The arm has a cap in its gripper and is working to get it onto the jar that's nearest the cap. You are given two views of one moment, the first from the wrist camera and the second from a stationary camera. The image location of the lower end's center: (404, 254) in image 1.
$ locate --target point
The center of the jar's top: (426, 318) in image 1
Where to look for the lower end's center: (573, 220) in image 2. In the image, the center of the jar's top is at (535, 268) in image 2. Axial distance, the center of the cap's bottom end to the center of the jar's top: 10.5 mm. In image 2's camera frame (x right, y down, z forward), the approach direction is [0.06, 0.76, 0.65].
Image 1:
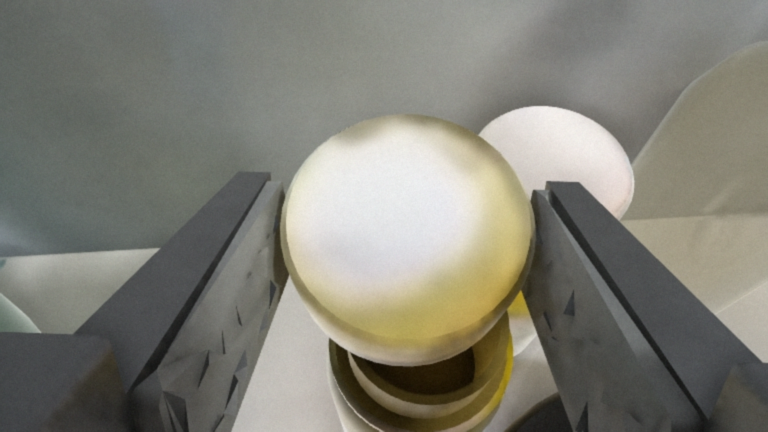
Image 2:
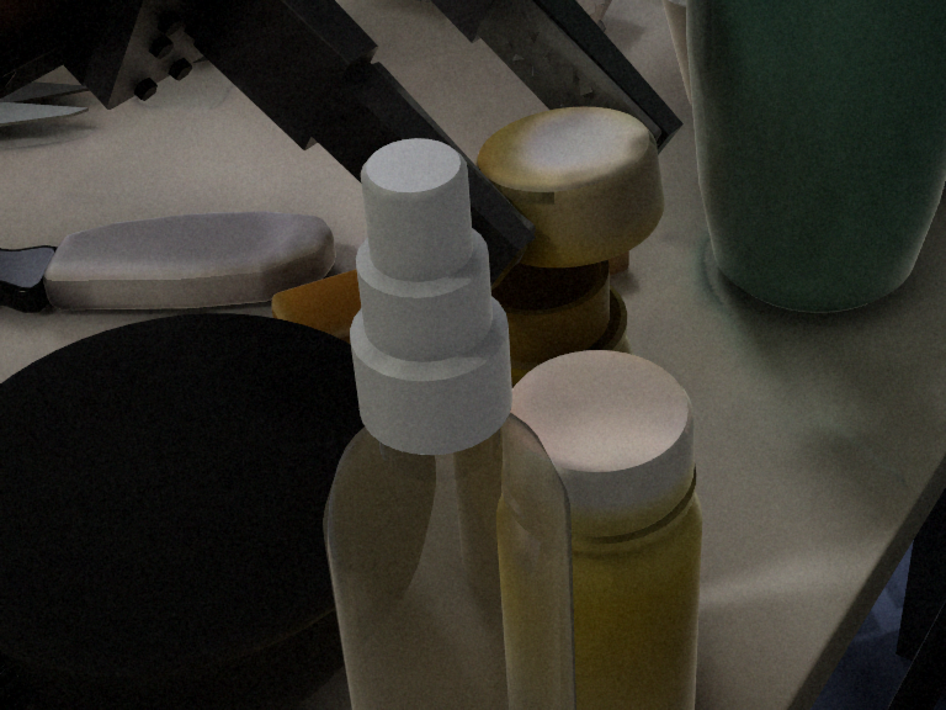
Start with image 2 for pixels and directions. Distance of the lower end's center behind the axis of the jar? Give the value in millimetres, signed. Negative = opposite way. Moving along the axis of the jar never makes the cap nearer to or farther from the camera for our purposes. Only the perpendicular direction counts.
0
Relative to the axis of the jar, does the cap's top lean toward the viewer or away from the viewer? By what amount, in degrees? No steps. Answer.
6° away
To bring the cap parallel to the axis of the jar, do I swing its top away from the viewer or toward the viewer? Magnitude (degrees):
6° toward
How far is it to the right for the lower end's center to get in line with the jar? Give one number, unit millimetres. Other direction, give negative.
-7
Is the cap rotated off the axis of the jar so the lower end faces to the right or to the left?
Right
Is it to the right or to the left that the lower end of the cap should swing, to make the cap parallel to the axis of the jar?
Left
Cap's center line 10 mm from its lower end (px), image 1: (406, 229)
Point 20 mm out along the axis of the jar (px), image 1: (440, 261)
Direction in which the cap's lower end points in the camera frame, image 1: [0.00, 0.40, 0.92]
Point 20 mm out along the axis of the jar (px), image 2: (531, 175)
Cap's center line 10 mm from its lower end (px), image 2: (566, 170)
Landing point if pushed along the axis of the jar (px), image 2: (574, 268)
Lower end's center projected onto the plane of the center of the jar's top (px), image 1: (400, 284)
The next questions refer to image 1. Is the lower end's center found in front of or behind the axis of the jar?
Behind
